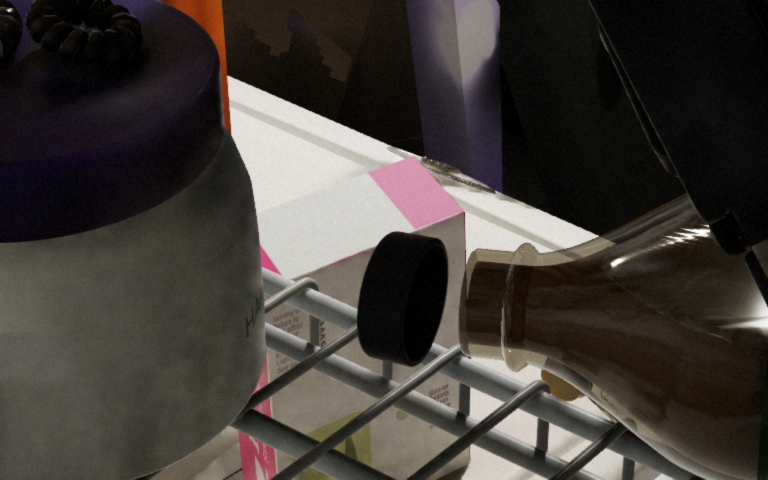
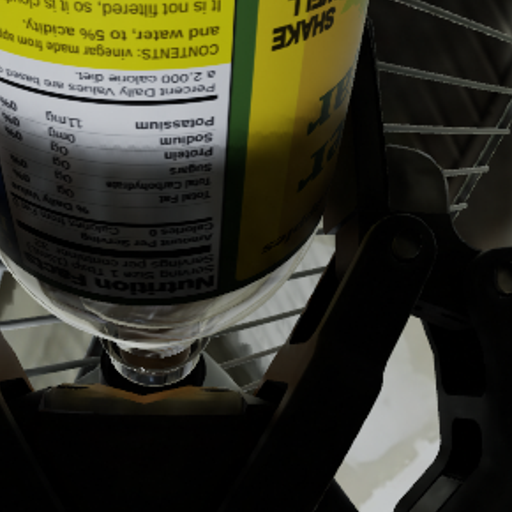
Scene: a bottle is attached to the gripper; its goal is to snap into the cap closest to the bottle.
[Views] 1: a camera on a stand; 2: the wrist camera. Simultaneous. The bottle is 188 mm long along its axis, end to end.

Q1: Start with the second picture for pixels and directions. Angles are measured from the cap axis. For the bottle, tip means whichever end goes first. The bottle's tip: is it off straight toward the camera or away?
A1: Away, by 7°.
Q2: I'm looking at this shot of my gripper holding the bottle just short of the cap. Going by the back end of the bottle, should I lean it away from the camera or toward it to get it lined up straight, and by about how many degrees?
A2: Away from the camera, 7°
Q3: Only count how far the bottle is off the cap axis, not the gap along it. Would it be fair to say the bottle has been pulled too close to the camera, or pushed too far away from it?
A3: pulled
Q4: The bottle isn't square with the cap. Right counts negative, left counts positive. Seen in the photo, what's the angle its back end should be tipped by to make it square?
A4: -6°
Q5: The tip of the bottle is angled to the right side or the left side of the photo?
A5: It is angled to the right side.
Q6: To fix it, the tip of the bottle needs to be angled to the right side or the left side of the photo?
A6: It needs to be angled to the left side.
